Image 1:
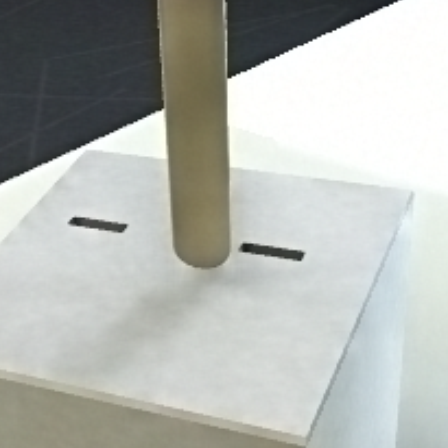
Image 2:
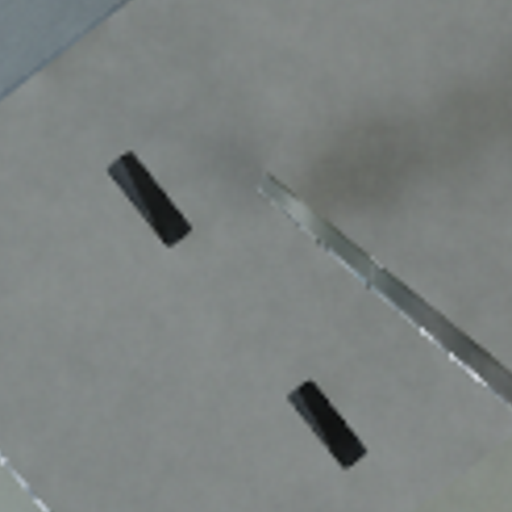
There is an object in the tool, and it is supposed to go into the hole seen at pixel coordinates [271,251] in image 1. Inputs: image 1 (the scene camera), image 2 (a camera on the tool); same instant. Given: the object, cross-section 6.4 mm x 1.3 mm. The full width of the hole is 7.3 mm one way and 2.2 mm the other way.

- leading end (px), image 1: [203, 266]
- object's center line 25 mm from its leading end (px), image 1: [194, 65]
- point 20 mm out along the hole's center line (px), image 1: [274, 89]
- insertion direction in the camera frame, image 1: [0.11, 0.88, 0.47]
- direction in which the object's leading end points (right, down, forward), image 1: [0.14, 0.83, 0.54]
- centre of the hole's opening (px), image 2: [149, 199]
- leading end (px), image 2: [284, 201]
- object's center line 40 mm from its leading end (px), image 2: [470, 357]
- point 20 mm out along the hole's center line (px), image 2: [197, 287]
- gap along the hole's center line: 1.2 mm
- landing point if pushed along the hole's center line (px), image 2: [281, 196]
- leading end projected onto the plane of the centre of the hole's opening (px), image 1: [203, 275]

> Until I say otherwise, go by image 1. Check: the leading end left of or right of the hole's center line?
left

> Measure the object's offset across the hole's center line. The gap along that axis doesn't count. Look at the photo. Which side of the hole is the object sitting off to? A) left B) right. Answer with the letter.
A

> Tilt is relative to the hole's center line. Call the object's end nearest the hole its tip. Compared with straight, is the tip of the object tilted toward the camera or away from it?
The tip is tilted 5° away from the camera.

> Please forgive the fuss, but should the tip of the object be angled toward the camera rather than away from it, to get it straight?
Yes

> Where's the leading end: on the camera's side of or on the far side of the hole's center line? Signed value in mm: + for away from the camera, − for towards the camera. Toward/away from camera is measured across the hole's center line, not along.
-5.3

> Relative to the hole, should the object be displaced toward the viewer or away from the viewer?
Away from the viewer

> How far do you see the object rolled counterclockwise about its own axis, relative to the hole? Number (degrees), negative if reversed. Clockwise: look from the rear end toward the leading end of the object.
10

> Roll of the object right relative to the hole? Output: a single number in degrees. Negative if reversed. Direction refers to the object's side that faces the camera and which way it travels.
10
